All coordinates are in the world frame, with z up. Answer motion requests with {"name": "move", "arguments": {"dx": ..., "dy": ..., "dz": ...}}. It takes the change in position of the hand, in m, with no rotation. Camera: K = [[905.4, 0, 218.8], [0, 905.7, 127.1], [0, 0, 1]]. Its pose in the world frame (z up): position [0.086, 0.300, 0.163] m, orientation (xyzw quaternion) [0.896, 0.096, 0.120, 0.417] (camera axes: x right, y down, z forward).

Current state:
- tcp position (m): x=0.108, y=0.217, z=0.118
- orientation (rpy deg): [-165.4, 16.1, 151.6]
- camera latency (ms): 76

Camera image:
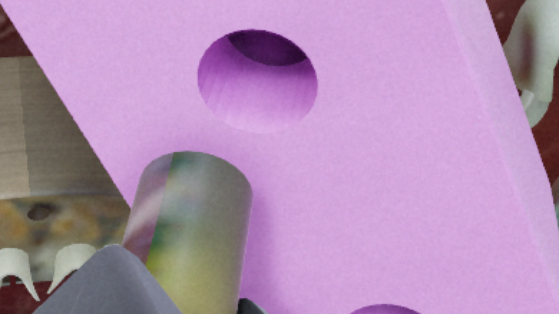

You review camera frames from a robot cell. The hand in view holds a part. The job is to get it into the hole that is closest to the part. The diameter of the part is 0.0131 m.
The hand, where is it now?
x=0.108, y=0.217, z=0.118
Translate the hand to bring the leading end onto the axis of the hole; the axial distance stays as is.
{"name": "move", "arguments": {"dx": 0.003, "dy": 0.009, "dz": -0.001}}
